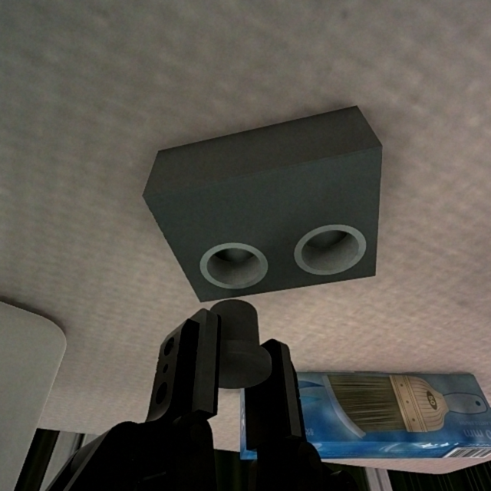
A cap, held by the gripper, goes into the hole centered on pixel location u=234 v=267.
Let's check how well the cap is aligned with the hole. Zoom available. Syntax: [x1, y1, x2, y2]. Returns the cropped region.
[110, 200, 320, 410]
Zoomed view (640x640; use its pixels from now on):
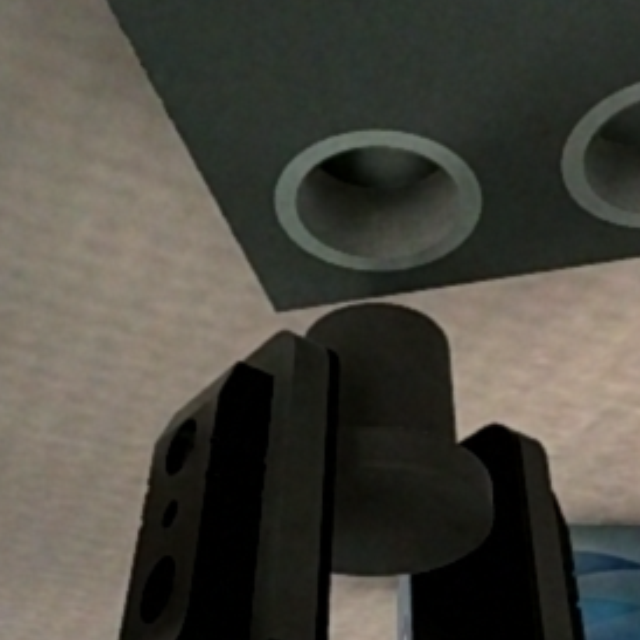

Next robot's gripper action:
Move the cap 15.5 mm to the near side. Then push it straight in.
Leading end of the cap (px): x=375, y=342
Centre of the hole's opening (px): x=378, y=205
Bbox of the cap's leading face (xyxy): [302, 297, 449, 383]
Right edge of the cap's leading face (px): x=449, y=343
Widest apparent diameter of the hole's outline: 166 px
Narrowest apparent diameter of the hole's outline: 112 px
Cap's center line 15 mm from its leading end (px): x=374, y=437
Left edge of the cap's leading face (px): x=301, y=341
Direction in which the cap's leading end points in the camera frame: [-0.01, -0.69, 0.72]
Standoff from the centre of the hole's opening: 12.4 mm
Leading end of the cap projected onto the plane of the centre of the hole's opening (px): x=376, y=274
